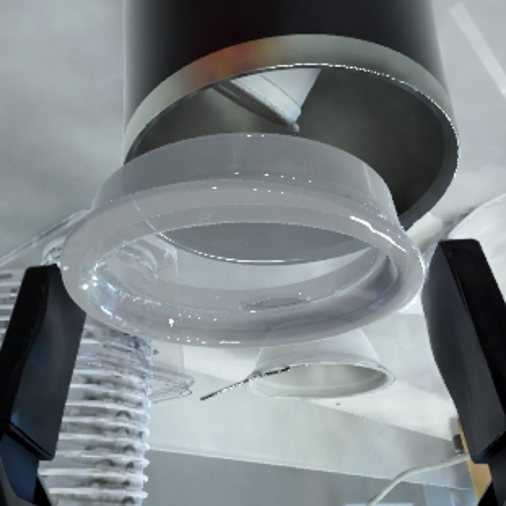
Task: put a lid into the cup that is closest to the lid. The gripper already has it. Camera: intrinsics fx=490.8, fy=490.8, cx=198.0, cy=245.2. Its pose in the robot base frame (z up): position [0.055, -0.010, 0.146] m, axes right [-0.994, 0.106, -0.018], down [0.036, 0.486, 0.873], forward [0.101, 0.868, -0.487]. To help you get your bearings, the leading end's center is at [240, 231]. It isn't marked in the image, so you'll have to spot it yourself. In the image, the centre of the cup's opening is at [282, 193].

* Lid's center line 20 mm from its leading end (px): [242, 308]
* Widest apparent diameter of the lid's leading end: 303 px
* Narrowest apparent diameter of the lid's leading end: 159 px
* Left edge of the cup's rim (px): [132, 203]
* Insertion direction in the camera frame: [0.02, -0.87, 0.49]
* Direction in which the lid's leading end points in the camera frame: [0.02, -0.88, 0.48]
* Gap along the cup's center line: 8 mm
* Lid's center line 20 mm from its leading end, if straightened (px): [242, 308]
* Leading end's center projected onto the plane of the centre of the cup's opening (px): [239, 204]

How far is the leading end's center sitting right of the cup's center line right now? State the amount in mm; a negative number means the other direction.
-11

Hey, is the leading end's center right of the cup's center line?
No

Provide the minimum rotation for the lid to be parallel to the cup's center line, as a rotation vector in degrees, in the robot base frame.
[0, 0, 0]

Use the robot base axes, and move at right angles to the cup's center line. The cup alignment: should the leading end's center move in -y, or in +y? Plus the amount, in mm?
-y, 4 mm

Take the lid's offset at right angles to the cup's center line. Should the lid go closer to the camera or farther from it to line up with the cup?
Closer

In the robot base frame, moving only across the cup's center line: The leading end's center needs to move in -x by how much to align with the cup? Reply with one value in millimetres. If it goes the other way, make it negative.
11

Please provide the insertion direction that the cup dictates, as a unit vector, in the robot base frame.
[0.00, 0.00, -1.00]
